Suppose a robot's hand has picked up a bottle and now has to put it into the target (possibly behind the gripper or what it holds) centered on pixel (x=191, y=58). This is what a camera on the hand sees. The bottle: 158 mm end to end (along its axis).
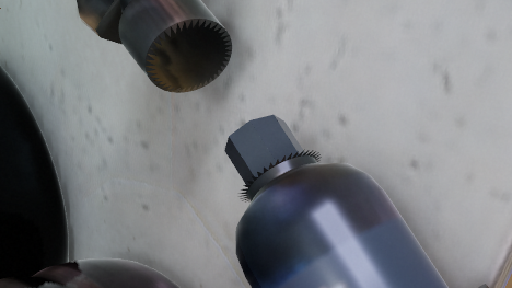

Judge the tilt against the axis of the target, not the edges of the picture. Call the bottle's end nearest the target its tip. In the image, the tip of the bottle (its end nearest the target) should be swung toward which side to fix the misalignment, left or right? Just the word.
left

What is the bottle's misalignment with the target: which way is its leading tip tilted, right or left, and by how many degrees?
Right, 6 degrees

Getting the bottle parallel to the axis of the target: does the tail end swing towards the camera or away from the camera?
Towards

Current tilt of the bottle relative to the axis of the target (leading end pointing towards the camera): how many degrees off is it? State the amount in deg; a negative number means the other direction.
6

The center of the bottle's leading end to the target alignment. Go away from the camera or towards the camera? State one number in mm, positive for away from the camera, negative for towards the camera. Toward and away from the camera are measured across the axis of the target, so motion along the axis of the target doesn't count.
0
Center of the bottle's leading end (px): (255, 135)
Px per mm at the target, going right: 3.1
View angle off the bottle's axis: 65 degrees
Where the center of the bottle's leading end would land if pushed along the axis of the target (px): (192, 57)
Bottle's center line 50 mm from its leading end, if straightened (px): (351, 254)
